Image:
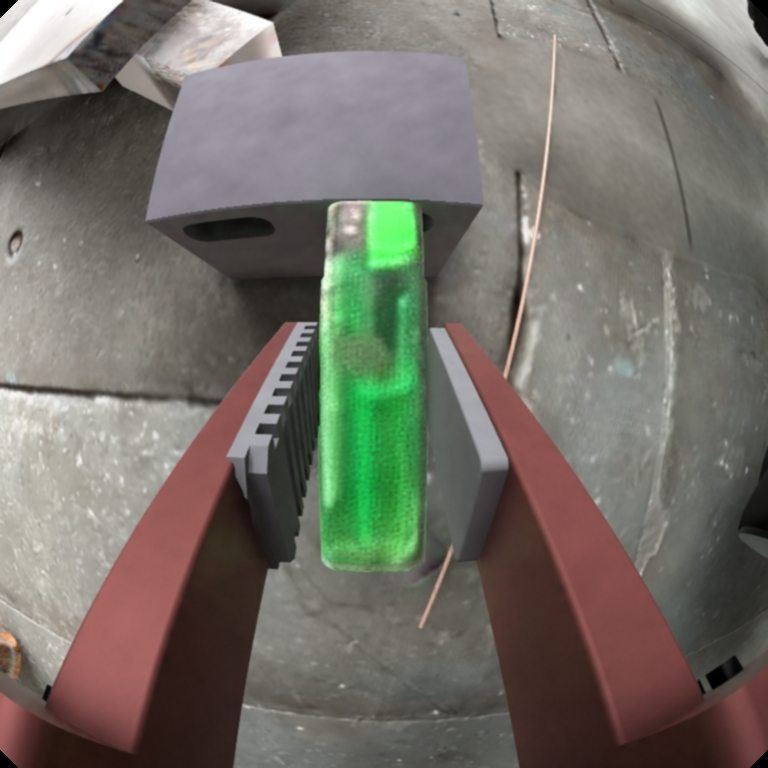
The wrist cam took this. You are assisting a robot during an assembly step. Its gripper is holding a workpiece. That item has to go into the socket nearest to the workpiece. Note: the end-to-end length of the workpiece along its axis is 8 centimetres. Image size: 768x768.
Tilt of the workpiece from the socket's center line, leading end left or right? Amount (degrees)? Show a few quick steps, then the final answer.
Leading end at [374, 212]
50 mm back along its center line: [373, 431]
If it were straight, that would be at [373, 429]
The difference has a component of 0.2 px left
At about 4.65 px/mm, that's 0.2 / 4.65 = 0.0 mm
Its back end leans asin(0.0 / 50) = 0° that way
So: 0°

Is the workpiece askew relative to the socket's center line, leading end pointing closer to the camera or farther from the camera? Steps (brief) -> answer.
Leading end at [374, 212]
50 mm back along its center line: [373, 431]
If it were straight, that would be at [373, 429]
The difference has a component of 2.3 px closer to the camera
At about 0.72 px/mm, that's 2.3 / 0.72 = 3.2 mm
Its back end leans asin(3.2 / 50) = 4° that way, so its leading end points farther from the camera
So: farther

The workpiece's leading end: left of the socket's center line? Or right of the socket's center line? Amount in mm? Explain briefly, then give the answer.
Leading end at [374, 212], socket at [382, 222]
Gap along the axis ≈ 1.5 mm
Pushed straight in, it lands at [374, 206]
Its miss has a component of 8.1 px left
Scale that way ≈ 4.07 px/mm
Offset = 8.1 / 4.07 = 2.0 mm
So: left, 2.0 mm

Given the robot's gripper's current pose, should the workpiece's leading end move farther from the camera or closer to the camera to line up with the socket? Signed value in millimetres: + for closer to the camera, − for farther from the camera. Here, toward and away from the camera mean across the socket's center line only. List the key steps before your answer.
Leading end at [374, 212], socket at [382, 222]
Gap along the axis ≈ 1.5 mm
Pushed straight in, it lands at [374, 206]
Its miss has a component of 16.3 px closer to the camera
Scale that way ≈ 1.65 px/mm
Offset = 16.3 / 1.65 = 9.9 mm
So: -9.9

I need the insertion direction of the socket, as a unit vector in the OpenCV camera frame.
[0.00, -1.00, -0.03]

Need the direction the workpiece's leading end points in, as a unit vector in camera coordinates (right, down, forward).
[0.00, -1.00, 0.04]

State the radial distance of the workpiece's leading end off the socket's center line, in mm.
10.1 mm
